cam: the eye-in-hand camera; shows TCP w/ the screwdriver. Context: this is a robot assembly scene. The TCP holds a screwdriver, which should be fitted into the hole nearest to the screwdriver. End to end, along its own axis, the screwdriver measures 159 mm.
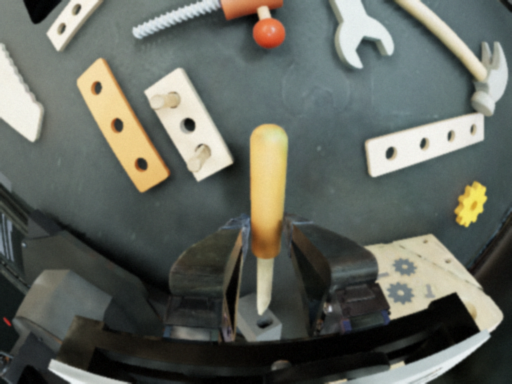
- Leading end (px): (263,310)
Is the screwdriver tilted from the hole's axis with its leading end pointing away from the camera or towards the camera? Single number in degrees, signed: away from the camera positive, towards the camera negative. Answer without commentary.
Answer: 5
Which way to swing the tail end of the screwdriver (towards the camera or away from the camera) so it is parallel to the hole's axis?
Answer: Away
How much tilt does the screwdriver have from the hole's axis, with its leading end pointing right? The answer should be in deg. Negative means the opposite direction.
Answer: -1
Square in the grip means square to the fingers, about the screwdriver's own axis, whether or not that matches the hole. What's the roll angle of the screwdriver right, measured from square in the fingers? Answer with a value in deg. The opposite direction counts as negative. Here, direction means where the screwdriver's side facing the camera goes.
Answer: -33
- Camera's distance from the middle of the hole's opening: 22.2 cm
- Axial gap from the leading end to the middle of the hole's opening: 10.8 mm
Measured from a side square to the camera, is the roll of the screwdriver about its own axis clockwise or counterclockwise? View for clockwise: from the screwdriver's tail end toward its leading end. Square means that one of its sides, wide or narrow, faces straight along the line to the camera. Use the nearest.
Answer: Clockwise
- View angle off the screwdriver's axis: 32°
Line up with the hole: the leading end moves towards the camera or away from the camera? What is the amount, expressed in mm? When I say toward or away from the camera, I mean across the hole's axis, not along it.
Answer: Towards, 6.2 mm
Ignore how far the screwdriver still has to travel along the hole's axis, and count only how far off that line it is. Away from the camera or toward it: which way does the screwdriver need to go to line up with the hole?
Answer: toward
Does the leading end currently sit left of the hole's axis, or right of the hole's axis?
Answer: Left
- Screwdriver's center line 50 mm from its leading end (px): (264,274)
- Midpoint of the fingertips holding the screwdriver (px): (264,216)
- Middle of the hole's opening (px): (264,322)
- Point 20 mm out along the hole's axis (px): (265,309)
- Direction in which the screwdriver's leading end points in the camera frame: [0.00, 0.88, 0.48]
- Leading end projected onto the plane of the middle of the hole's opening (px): (263,316)
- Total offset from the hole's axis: 6.5 mm
